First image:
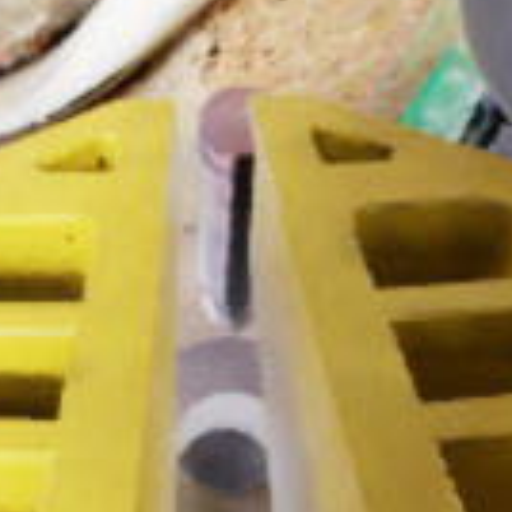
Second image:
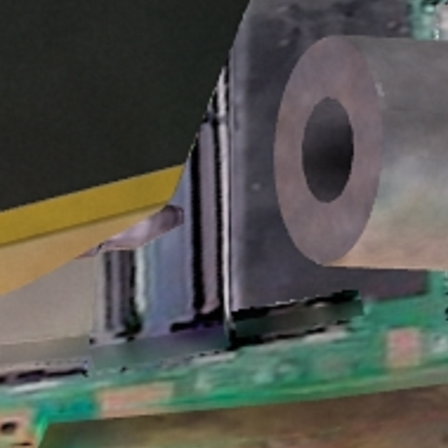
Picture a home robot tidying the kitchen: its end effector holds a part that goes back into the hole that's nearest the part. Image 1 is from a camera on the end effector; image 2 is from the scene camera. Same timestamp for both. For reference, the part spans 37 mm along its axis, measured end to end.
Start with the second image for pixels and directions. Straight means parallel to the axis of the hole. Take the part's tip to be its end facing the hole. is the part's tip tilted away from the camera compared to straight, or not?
no
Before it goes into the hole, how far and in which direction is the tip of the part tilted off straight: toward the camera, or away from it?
5° toward the camera
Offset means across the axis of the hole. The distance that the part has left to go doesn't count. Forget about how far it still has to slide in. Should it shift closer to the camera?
Yes
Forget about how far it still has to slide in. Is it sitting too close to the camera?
No
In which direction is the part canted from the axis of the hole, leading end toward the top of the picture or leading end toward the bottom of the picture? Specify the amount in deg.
Up, 9°
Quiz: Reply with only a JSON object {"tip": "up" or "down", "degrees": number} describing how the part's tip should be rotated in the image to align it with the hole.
{"tip": "down", "degrees": 9}
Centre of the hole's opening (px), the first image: x=229, y=442
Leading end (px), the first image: x=233, y=327
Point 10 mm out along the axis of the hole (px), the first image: x=233, y=425
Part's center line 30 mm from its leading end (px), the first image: x=240, y=167
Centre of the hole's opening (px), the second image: x=327, y=150
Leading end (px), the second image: x=181, y=215
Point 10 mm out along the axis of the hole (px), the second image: x=247, y=146
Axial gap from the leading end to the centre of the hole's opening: 15.4 mm
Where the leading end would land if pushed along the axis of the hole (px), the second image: x=303, y=220
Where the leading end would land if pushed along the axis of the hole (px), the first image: x=228, y=363
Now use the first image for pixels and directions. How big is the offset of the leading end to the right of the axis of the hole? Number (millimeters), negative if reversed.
0.0
